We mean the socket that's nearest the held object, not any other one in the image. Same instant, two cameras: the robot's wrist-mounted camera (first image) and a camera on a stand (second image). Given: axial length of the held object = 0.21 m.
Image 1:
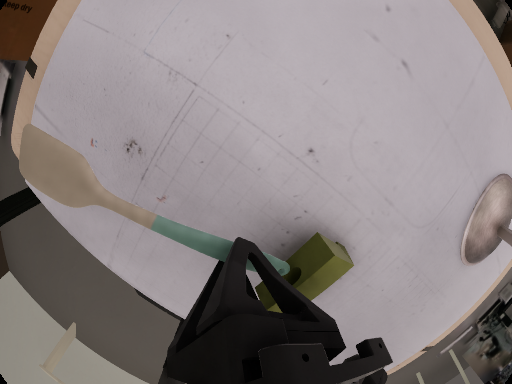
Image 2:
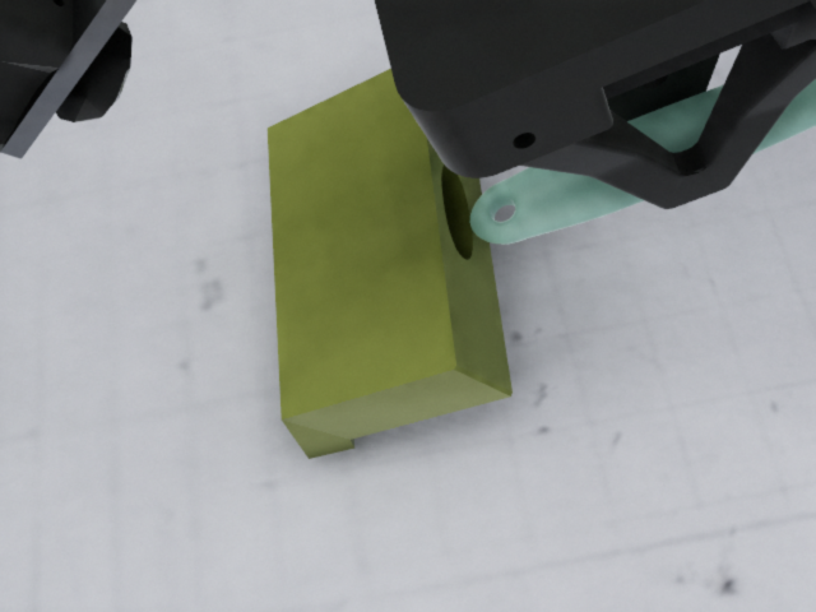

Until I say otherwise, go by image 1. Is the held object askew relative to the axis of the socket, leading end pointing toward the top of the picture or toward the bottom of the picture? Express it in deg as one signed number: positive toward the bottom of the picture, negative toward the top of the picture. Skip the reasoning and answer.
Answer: 0
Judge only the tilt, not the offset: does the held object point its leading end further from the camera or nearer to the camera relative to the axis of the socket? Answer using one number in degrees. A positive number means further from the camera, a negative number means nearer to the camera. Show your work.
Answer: If it were straight, the held object would be seen about 37° from end-on
It's seen about 49° from end-on
Its tail end leans 49 - 37 = 12° further from the camera, so its leading end points nearer to the camera
=> -12
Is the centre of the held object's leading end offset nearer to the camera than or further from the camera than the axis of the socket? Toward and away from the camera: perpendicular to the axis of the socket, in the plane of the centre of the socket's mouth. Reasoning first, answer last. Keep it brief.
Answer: Image 1: leading end at (288, 271), socket at (289, 278)
Image 2: leading end at (471, 226), socket at (457, 210)
Let g be the gap along the axis, d the offset away from image 1's camera, and s the offset downward in image 1
s ≈ -5.0 mm
In image 1 it looks 2.8 mm out along the axis: 0.59 g + 0.81 d + 0.02 s = 2.8
In image 2 it looks 1.7 mm out along the axis: 0.93 g + 0.37 d - 0.06 s = 1.7
Solving: g = 0.1 mm, d = 3.5 mm
=> Further
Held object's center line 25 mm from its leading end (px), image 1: (263, 263)
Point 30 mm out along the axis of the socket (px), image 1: (264, 271)
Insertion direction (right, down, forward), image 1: [0.68, 0.43, 0.59]
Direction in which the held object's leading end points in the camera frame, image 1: [0.80, 0.42, 0.42]
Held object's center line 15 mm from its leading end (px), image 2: (534, 201)
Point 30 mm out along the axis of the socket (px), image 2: (586, 161)
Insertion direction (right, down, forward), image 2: [-0.85, 0.29, 0.45]
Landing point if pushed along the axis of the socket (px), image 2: (470, 226)
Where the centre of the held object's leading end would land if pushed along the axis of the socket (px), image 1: (288, 271)
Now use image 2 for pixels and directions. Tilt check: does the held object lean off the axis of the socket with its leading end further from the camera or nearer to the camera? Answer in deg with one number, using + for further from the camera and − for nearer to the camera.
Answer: -12
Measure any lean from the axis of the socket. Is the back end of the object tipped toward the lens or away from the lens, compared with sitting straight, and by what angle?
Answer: Away from the lens, 12°
